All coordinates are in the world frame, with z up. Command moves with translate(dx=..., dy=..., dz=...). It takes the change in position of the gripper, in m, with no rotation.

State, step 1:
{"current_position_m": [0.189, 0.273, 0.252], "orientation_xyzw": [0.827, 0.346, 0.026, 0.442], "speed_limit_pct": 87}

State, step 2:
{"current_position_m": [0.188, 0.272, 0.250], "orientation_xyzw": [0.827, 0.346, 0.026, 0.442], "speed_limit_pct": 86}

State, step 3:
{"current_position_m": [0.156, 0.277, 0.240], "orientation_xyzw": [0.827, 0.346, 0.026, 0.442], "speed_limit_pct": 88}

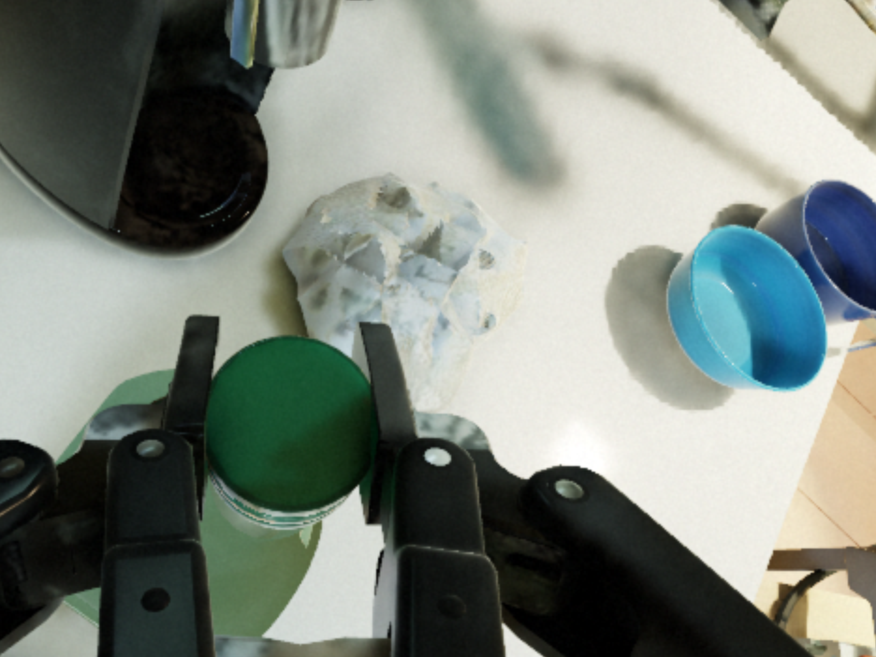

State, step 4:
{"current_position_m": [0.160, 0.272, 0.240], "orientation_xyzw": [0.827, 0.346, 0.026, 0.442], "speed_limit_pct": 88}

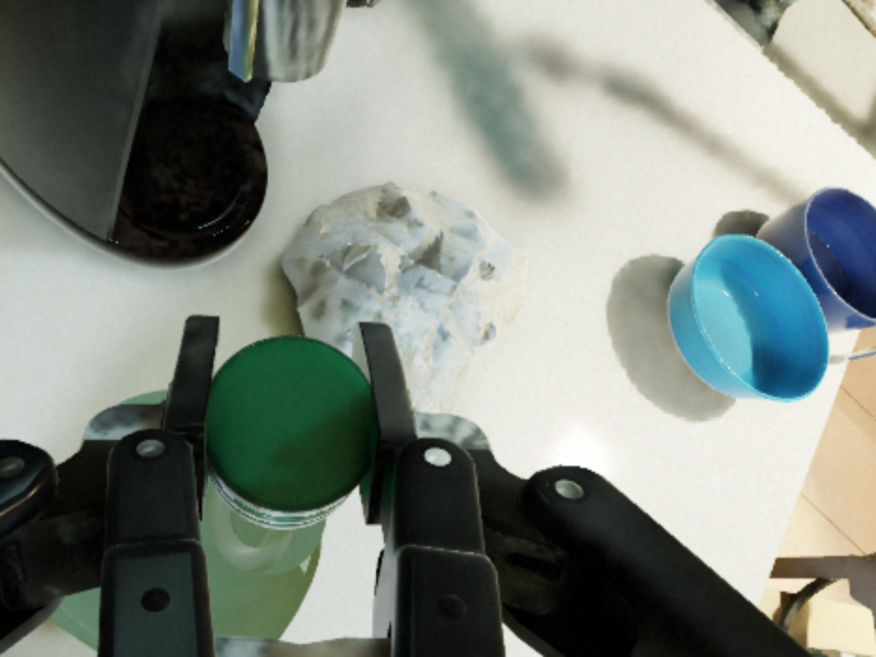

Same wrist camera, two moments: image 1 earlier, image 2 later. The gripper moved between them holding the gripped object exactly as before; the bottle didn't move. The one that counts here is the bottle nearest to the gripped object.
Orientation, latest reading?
[0.827, 0.346, 0.026, 0.442]
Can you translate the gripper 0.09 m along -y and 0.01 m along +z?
translate(dx=0.000, dy=-0.090, dz=0.010)
